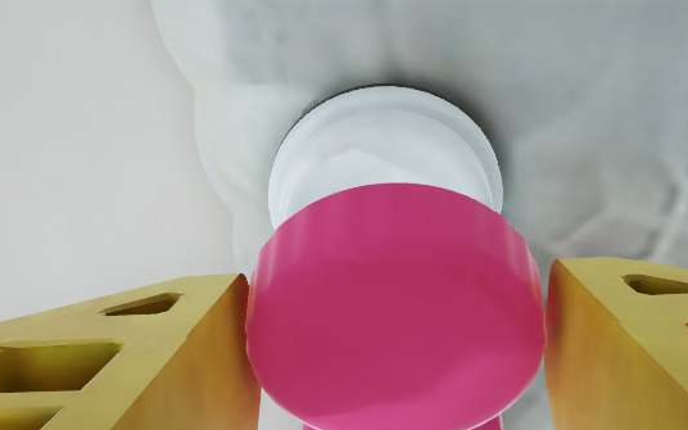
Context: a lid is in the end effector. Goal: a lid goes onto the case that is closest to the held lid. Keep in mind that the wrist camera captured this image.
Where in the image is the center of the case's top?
(385, 225)
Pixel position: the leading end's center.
(393, 296)
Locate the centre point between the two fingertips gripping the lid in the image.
(394, 313)
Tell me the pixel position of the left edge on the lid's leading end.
(250, 301)
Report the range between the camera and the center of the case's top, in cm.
10.8 cm
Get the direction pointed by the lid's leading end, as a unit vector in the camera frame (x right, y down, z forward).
[0.01, -0.70, 0.71]
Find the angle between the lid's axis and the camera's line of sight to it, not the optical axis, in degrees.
43.8
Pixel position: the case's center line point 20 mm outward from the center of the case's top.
(388, 324)
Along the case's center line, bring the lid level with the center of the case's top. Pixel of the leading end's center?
(389, 189)
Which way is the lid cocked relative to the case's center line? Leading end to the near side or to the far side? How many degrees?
8.2° to the near side
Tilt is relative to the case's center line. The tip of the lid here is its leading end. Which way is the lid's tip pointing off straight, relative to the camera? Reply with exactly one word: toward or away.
toward
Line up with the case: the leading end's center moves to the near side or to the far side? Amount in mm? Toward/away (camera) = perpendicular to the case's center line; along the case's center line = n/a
5 mm to the far side
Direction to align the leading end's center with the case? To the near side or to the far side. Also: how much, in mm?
5 mm to the far side
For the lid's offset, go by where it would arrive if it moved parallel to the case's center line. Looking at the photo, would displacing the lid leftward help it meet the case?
Yes
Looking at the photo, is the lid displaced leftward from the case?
No
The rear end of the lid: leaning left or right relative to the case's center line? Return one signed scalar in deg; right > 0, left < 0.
-0.3
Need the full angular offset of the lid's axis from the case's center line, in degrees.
8.2
